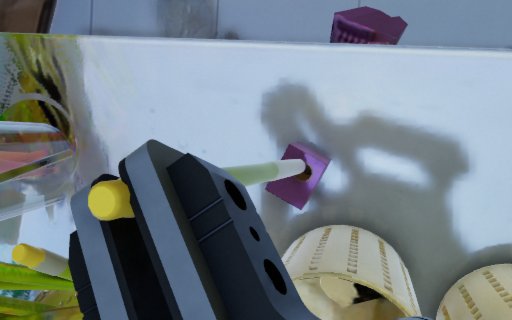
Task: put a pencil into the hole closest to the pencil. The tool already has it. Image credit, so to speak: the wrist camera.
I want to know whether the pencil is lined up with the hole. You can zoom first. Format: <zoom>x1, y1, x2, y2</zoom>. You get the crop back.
<zoom>240, 110, 340, 210</zoom>
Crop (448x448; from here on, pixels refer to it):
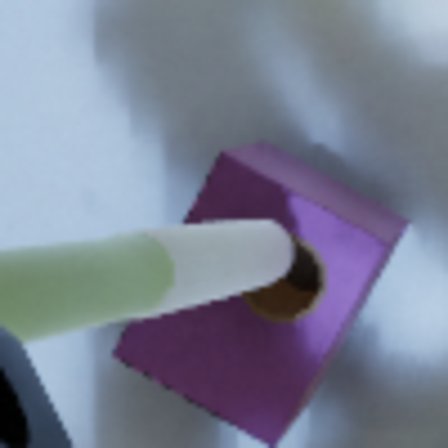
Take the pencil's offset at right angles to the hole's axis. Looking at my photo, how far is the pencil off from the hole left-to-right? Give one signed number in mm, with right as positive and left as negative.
-1.1 mm
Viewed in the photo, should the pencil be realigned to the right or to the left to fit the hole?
Right
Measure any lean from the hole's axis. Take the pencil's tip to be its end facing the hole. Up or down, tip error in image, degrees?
Down 2.8°
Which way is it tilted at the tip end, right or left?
right
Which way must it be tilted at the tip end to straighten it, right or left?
left
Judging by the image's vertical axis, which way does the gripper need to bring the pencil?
Down
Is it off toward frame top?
Yes
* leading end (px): (264, 251)
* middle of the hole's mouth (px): (282, 278)
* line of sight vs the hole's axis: 9.0°
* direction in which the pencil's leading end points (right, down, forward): [0.27, -0.02, 0.96]
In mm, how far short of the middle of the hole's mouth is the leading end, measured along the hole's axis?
Can't tell exactly from nearly end-on: roughly 0 to 24 mm. A side view would help.
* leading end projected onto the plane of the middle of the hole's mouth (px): (273, 245)
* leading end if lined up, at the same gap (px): (273, 285)
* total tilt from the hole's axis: 4.0°
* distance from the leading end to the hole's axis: 4.0 mm
